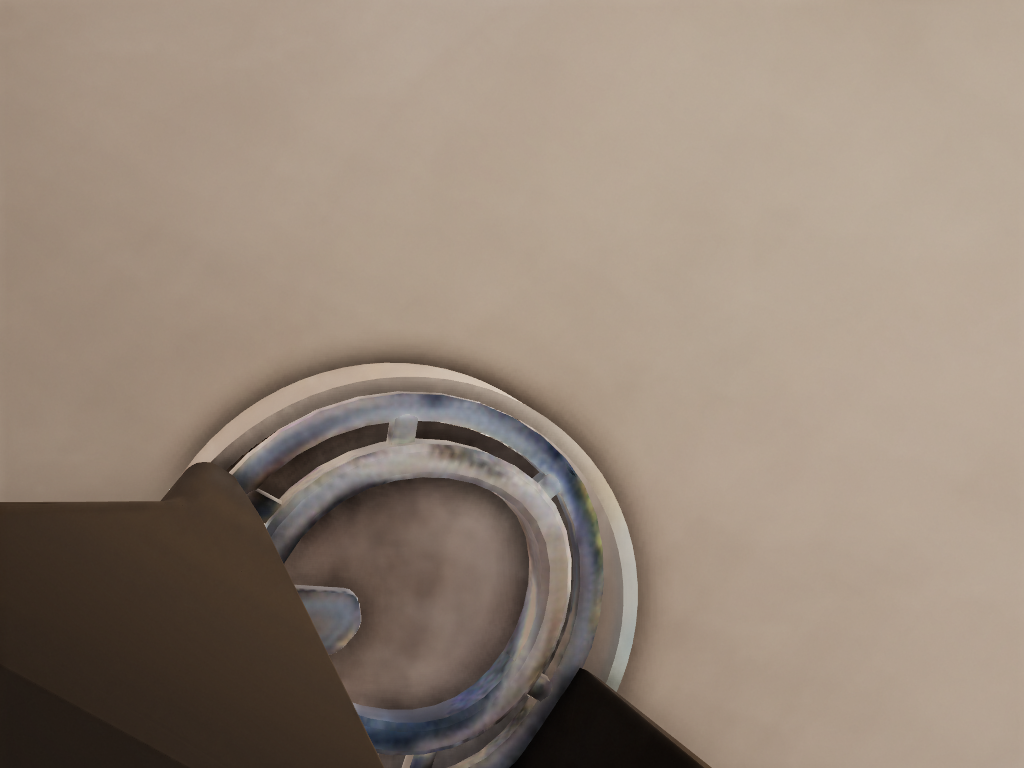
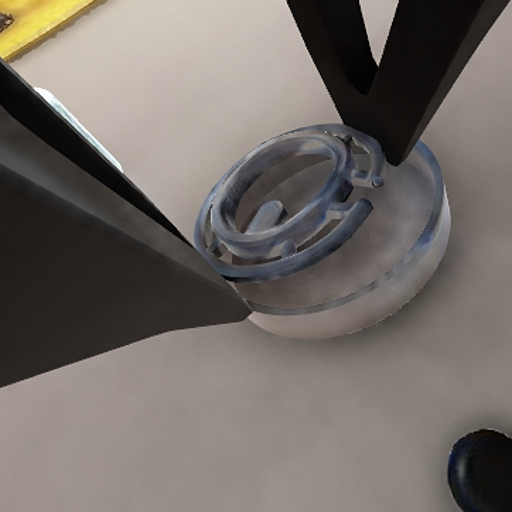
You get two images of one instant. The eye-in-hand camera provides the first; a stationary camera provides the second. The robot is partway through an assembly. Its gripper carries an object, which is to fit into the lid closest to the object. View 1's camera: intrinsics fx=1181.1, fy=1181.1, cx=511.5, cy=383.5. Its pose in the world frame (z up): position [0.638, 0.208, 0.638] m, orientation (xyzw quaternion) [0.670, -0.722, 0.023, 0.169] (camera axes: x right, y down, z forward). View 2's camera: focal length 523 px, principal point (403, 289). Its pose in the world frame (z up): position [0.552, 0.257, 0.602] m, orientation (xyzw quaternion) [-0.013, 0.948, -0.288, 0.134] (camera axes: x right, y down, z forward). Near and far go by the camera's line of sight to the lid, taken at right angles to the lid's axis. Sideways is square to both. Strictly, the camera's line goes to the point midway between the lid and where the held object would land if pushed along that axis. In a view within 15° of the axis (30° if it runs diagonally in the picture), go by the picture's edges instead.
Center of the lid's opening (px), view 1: (401, 625)
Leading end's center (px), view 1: (397, 606)
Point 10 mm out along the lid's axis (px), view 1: (422, 670)
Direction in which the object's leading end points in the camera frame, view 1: [-0.33, -0.10, 0.94]
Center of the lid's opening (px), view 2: (319, 207)
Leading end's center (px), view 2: (293, 198)
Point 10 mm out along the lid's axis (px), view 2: (298, 168)
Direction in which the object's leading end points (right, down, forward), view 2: [0.33, 0.60, 0.73]
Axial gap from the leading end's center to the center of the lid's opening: 3.8 mm
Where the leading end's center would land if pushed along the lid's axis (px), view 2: (301, 212)
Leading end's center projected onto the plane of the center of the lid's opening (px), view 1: (390, 591)
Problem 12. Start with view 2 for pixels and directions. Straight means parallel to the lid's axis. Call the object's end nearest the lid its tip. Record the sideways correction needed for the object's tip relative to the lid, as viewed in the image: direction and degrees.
Left, 2°
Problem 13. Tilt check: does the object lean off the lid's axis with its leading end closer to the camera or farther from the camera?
Closer
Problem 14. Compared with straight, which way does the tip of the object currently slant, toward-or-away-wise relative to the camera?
Toward the camera
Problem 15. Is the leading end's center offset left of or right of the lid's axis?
Left
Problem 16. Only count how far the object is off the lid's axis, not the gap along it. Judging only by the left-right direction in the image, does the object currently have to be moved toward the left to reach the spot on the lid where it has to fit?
No
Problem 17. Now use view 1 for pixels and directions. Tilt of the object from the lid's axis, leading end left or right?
Left
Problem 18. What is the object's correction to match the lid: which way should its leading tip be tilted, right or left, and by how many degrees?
Right, 5 degrees
